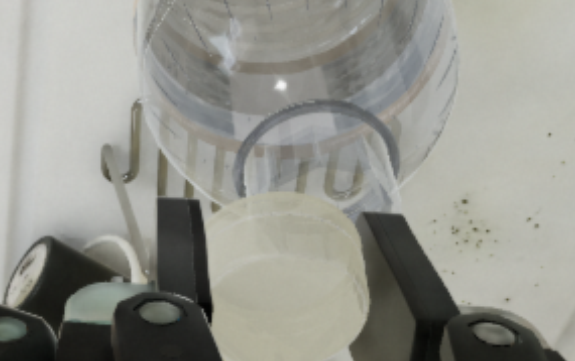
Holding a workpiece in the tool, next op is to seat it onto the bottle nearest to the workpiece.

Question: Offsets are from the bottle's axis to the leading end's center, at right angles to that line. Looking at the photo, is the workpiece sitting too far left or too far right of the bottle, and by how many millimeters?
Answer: Too far left, 8.9 mm

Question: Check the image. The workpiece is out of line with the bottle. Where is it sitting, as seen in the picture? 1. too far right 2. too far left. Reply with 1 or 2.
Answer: 2

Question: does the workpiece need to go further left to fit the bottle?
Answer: no

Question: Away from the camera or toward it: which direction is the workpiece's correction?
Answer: Toward the camera.
